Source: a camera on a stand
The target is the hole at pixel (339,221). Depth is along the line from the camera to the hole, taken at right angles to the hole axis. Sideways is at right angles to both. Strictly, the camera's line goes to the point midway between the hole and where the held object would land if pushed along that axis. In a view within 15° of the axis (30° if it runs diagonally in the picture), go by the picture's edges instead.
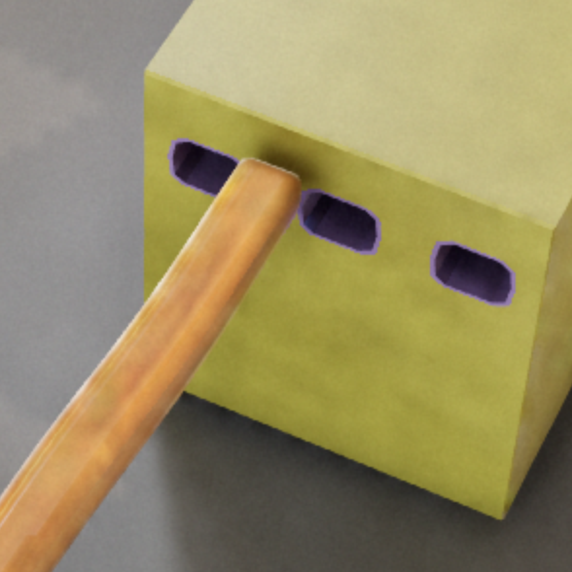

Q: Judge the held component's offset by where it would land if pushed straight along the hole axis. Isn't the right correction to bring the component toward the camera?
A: No

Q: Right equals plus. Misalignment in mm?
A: -10.4 mm

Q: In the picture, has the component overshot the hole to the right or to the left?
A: It has overshot to the left.

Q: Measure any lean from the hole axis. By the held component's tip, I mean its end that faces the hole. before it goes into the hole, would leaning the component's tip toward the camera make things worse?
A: no

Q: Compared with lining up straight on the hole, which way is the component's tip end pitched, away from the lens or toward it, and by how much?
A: Away from the lens, 6°
